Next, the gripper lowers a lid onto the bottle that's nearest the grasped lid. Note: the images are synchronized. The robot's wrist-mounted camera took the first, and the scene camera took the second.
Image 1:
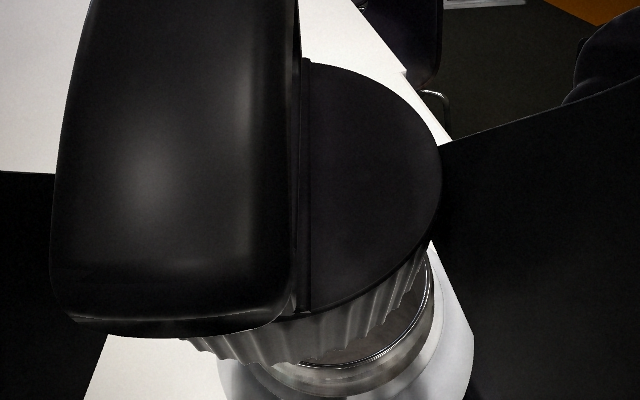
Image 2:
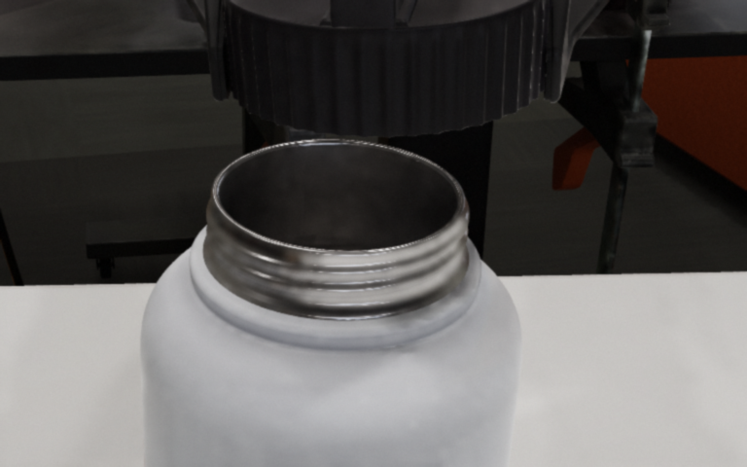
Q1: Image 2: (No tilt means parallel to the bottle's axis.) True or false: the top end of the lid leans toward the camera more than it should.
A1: False
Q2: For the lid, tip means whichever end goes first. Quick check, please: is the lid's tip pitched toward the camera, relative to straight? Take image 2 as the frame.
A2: Yes
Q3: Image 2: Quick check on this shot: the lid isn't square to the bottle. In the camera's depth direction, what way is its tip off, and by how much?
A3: Toward the camera, 3°
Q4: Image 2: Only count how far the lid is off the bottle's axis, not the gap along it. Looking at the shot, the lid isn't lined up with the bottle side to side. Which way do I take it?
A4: Left
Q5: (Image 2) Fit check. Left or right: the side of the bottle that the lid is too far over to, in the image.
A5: Right
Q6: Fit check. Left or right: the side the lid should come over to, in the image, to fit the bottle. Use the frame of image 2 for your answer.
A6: Left
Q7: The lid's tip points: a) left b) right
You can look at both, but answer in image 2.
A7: b
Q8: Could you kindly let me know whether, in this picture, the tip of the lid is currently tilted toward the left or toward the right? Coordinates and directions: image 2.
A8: The tip is tilted toward the right.
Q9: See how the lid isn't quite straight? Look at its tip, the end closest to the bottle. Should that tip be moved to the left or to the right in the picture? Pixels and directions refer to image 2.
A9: Left
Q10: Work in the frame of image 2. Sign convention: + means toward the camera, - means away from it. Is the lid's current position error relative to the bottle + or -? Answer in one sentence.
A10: The error is -.
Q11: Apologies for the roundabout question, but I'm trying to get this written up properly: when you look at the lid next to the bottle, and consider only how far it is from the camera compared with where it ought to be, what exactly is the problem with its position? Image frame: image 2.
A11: It's too far from the camera
